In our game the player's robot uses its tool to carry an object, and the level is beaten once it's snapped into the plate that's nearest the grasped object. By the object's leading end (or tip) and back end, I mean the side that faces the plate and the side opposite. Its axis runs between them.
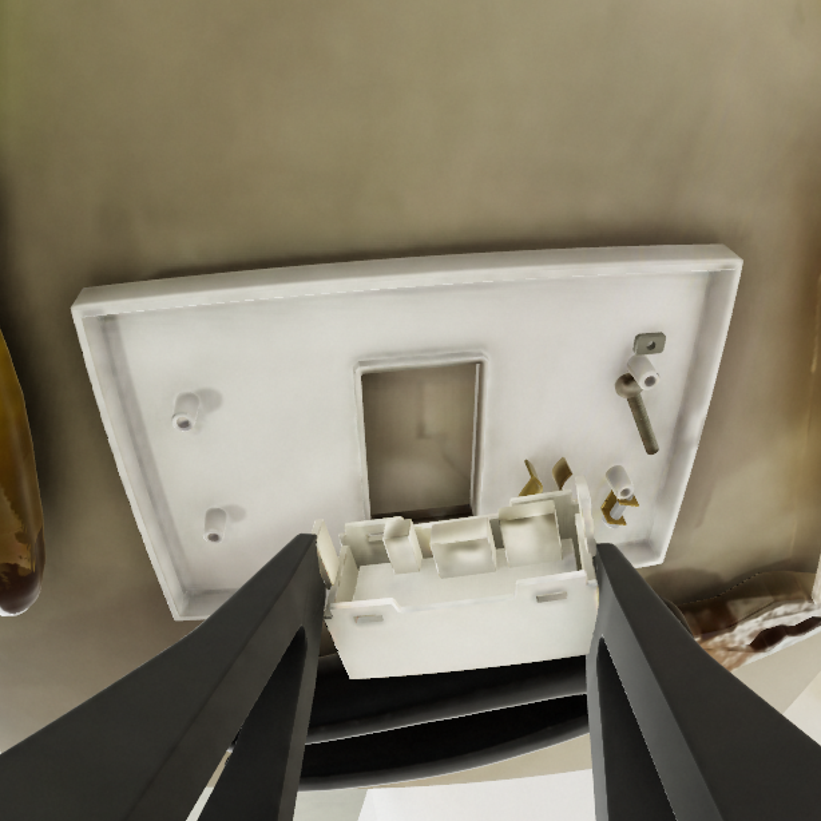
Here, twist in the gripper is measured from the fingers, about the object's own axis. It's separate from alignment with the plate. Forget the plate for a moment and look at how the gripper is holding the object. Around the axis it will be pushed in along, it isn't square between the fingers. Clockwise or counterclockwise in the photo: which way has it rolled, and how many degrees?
counterclockwise, 12 degrees

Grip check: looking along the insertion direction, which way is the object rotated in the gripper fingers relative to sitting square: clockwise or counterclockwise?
Counterclockwise

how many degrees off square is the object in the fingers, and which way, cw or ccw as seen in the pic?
12° ccw

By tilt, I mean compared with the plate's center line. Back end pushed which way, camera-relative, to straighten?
Away from the camera.

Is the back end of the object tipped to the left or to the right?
left

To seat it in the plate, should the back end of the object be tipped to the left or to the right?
right

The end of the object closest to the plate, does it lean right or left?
It leans right.

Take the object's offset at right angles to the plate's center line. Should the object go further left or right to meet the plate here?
left

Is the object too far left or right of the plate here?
right
